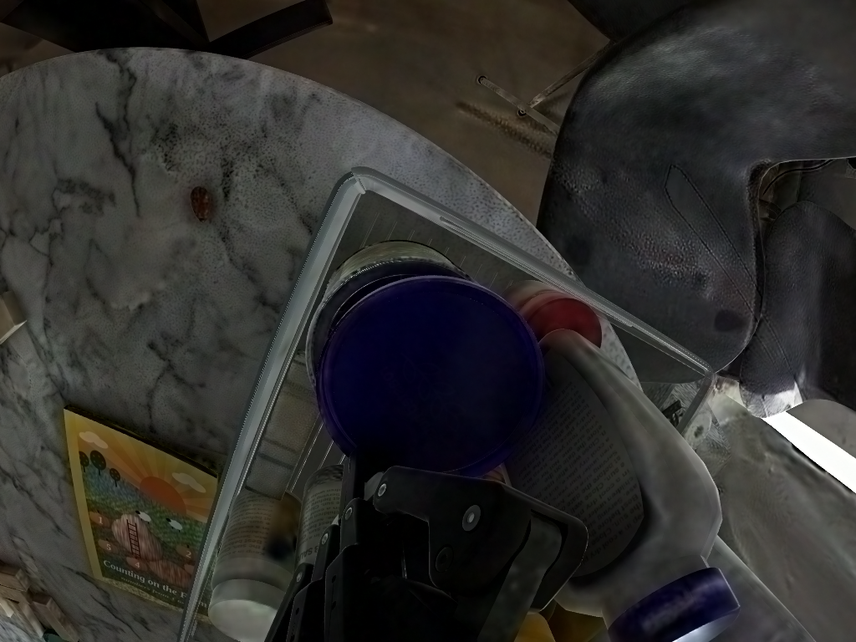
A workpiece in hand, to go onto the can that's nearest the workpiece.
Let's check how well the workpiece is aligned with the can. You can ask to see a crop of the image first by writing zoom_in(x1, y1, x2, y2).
zoom_in(200, 150, 610, 560)
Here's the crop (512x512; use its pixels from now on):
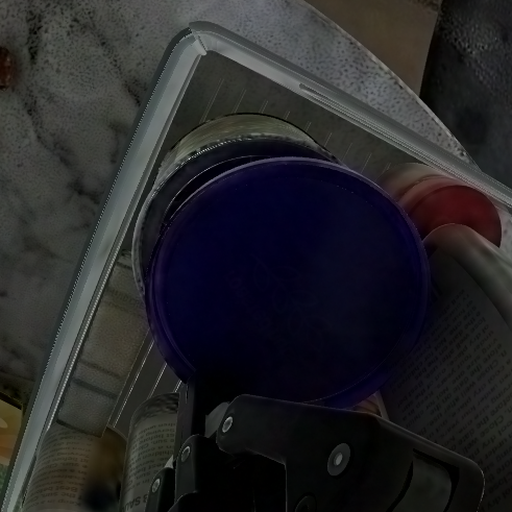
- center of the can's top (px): (259, 261)
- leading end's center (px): (288, 294)
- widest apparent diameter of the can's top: 253 px
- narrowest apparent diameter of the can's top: 232 px
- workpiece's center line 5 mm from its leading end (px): (289, 301)
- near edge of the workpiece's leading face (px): (250, 162)
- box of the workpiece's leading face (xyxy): [150, 157, 420, 407]
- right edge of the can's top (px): (381, 224)
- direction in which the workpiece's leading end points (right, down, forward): [-0.07, -0.26, 0.96]
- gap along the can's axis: 1.81 cm
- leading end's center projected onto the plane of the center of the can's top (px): (280, 272)
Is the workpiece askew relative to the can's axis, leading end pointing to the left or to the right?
right
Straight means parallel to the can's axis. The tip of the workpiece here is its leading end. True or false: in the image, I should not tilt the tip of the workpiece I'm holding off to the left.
False
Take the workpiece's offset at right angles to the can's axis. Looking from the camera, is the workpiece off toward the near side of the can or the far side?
Far side
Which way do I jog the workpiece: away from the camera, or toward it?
toward
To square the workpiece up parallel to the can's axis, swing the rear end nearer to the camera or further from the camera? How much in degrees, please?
3° further
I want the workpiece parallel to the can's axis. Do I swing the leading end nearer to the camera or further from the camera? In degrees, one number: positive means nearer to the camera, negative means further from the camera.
3
